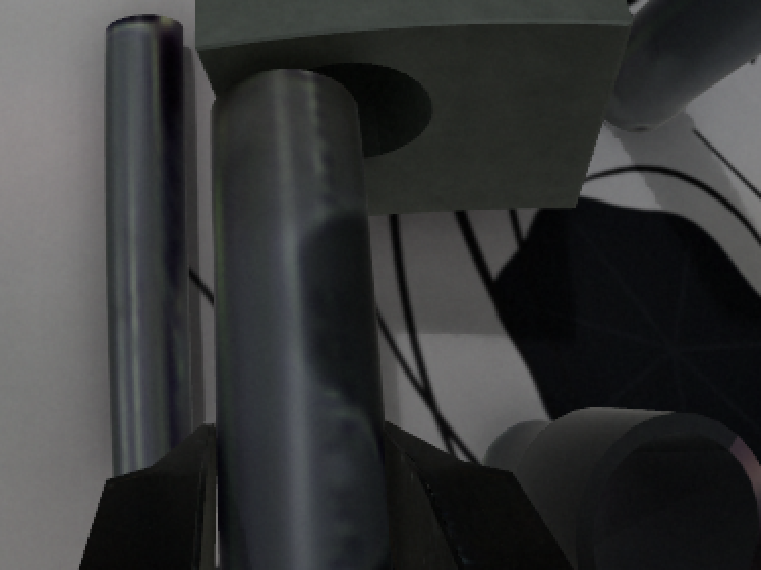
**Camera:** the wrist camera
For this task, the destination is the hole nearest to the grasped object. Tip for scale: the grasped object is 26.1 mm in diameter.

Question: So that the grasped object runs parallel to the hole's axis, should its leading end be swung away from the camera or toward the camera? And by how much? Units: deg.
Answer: 1.3° toward

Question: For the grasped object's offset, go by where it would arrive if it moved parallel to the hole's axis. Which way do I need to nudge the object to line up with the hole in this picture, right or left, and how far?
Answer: Right, 11.6 mm

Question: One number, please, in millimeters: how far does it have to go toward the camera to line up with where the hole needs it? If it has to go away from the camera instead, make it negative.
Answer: -4.7 mm

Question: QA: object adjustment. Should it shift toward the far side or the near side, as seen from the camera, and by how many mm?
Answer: Far side, 4.7 mm

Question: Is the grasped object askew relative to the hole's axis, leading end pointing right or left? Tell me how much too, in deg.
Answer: 0.4° left

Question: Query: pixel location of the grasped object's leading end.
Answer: [284, 114]

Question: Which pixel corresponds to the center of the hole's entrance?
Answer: [348, 114]

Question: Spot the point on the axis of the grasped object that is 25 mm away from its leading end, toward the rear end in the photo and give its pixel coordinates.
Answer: [290, 231]

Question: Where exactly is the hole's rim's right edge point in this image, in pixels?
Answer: [432, 112]

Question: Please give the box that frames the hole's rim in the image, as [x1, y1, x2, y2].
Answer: [263, 62, 432, 159]

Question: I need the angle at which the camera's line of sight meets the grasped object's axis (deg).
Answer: 52.1

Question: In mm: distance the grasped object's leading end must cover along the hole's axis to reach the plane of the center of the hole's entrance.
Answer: 2.6 mm

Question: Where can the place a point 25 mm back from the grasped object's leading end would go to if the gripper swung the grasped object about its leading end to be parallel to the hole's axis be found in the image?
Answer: [290, 233]

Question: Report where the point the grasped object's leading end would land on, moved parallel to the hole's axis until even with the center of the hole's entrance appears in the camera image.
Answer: [283, 103]
